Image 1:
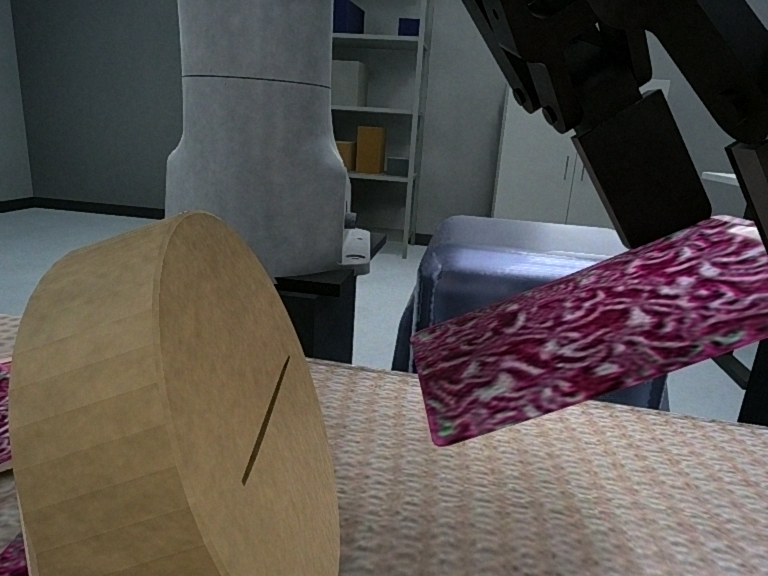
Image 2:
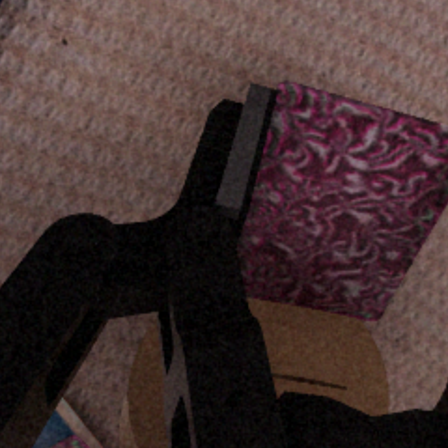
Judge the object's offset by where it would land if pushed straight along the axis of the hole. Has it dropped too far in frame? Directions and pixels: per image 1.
Yes
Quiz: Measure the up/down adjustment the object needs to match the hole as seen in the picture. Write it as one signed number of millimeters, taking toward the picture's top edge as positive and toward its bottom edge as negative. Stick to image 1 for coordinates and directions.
+4.3 mm
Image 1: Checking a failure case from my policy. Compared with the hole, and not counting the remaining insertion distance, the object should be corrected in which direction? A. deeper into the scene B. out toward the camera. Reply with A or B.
B
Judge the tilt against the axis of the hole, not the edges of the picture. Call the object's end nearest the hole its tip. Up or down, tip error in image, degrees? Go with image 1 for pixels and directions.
Down 3°
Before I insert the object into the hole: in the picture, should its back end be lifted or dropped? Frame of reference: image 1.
Dropped
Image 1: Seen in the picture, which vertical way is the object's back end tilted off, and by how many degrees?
Up, 3°
